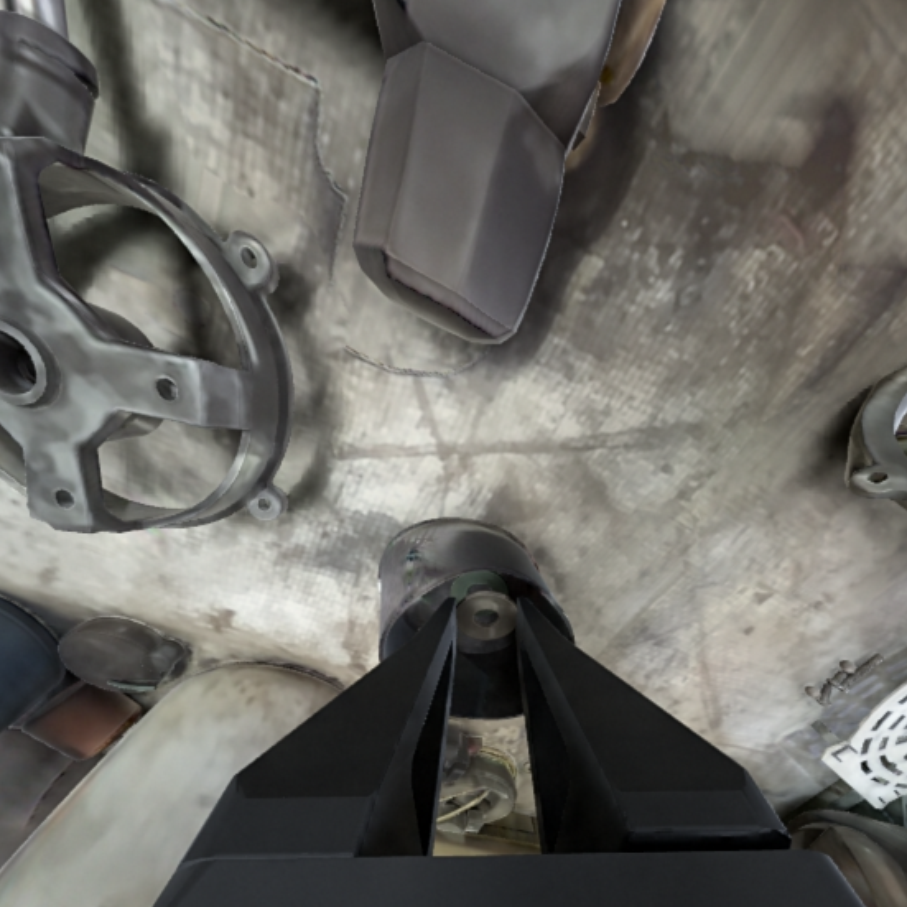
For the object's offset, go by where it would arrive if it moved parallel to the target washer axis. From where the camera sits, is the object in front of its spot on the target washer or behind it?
in front

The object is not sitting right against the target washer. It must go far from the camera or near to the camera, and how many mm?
Far from the camera, by 9.6 mm.

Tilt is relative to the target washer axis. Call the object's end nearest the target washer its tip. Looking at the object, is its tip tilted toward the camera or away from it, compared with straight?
toward

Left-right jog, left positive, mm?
2.3 mm

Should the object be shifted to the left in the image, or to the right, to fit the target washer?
It should be shifted to the left.
